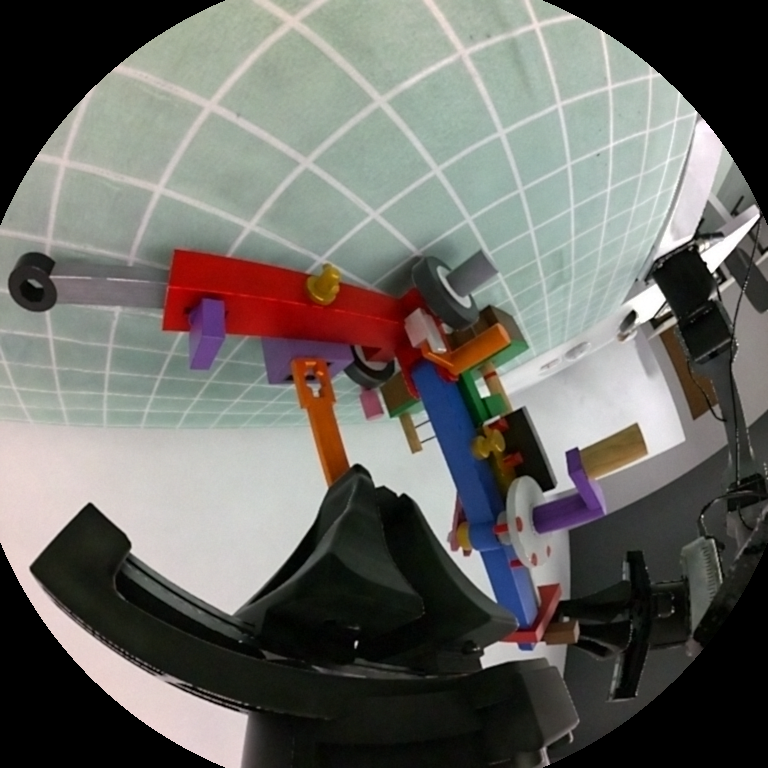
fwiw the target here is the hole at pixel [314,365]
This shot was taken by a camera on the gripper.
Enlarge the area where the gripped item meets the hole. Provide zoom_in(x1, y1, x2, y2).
zoom_in(240, 320, 420, 500)
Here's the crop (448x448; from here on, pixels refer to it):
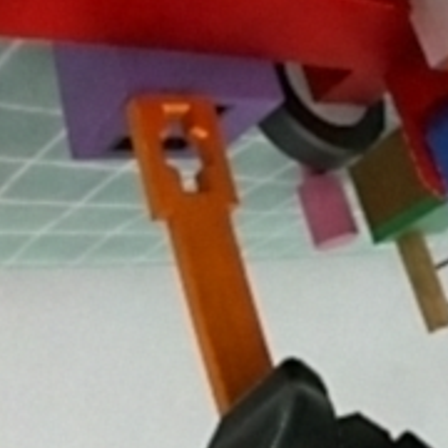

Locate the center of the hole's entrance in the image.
(185, 112)

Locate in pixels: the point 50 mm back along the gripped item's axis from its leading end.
(230, 337)

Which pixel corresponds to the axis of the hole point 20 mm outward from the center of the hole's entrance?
(207, 193)

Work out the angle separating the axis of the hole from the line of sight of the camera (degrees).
65.2°

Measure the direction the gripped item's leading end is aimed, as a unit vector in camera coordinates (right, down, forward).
[-0.31, -0.90, 0.31]

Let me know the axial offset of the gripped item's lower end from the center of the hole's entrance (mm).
3 mm

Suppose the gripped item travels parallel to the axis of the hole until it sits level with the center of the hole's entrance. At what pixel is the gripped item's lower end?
(166, 89)

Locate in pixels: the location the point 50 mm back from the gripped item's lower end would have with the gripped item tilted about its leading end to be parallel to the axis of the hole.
(235, 336)

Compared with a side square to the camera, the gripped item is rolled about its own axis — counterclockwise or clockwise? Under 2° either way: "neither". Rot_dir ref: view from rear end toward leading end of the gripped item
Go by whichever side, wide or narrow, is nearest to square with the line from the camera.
Clockwise

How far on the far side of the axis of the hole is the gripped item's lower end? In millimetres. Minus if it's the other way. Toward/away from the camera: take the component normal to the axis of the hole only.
-13

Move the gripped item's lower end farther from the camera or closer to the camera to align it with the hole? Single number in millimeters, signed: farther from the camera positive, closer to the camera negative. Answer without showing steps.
13

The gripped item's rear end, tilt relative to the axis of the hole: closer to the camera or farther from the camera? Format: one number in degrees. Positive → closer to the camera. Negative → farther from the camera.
0.6

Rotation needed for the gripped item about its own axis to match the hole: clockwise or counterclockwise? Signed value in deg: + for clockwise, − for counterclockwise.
4.8

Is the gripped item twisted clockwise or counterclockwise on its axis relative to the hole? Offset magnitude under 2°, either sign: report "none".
Counterclockwise
